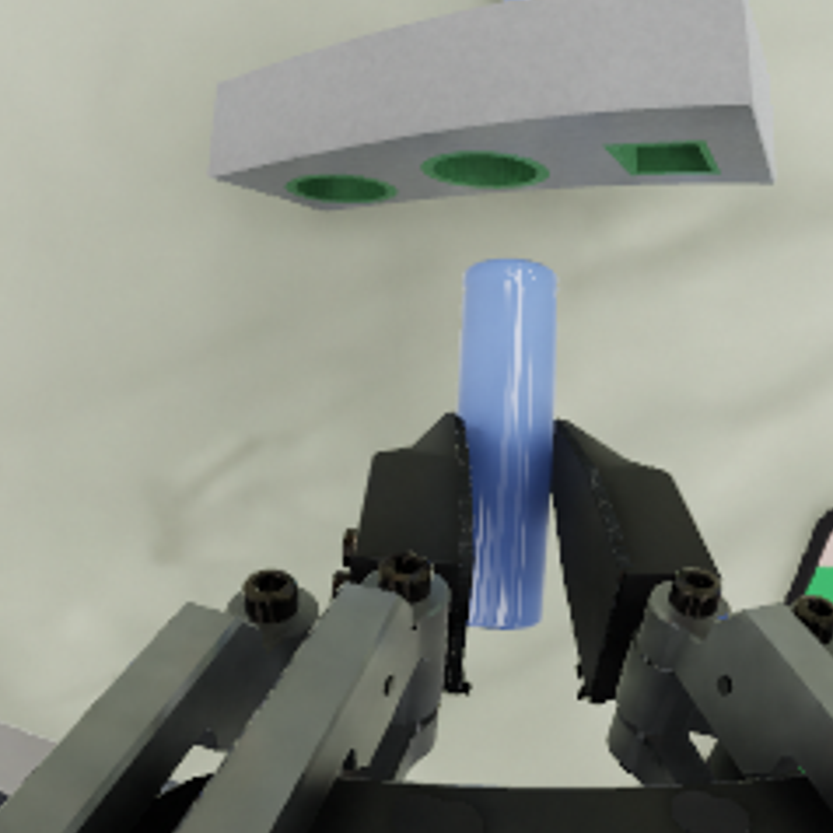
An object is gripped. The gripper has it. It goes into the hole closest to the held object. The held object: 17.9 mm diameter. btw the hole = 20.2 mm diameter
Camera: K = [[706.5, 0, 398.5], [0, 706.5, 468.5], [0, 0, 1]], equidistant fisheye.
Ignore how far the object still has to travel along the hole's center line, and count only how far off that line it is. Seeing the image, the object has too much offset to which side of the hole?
The right

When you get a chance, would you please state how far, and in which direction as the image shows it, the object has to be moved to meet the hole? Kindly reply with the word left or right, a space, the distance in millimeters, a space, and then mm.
left 6 mm

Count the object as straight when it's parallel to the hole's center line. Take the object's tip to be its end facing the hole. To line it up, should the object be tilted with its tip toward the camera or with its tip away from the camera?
Tilt it 10° with its tip toward the camera.

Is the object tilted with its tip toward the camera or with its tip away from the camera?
It's tilted 10° with its tip away from the camera.
